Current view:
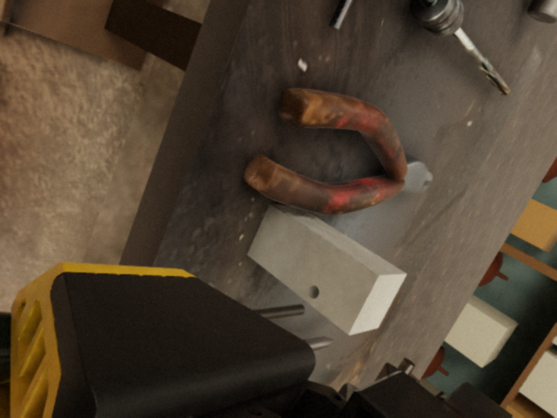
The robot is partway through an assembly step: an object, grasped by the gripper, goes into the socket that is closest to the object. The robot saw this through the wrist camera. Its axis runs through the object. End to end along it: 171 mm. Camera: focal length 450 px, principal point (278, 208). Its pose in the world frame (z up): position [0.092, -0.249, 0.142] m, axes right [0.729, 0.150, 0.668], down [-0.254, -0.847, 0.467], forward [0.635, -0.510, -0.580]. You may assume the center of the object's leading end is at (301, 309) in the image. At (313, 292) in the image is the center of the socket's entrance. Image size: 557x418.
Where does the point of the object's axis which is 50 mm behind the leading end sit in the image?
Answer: (220, 317)
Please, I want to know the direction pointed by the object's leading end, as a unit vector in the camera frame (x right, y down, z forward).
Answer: [0.62, 0.12, 0.78]
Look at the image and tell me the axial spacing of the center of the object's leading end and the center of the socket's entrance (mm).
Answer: 14.5 mm
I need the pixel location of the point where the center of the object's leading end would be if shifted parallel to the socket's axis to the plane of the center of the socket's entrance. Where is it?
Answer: (318, 307)
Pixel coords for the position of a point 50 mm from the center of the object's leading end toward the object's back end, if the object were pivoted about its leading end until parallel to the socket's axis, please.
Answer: (221, 320)
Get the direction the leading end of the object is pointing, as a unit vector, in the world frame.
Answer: [0.92, -0.40, 0.02]
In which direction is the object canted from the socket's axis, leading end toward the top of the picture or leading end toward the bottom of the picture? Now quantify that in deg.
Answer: down, 1 degree
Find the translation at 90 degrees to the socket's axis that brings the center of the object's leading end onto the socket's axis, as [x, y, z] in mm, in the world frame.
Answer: [1.7, 3.9, -6.1]
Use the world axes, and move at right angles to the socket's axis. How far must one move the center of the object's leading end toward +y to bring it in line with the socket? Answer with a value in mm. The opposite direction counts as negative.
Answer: 3.9
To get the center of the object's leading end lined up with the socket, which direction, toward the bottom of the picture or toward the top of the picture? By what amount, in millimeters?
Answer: up, 7.2 mm
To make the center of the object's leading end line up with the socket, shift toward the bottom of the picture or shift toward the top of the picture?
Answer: up
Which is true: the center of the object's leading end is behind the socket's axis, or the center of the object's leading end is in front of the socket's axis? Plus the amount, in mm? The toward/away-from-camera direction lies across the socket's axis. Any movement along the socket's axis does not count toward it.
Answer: in front, 1.9 mm
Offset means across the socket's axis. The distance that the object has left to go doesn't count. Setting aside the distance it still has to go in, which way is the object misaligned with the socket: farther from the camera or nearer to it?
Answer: Nearer
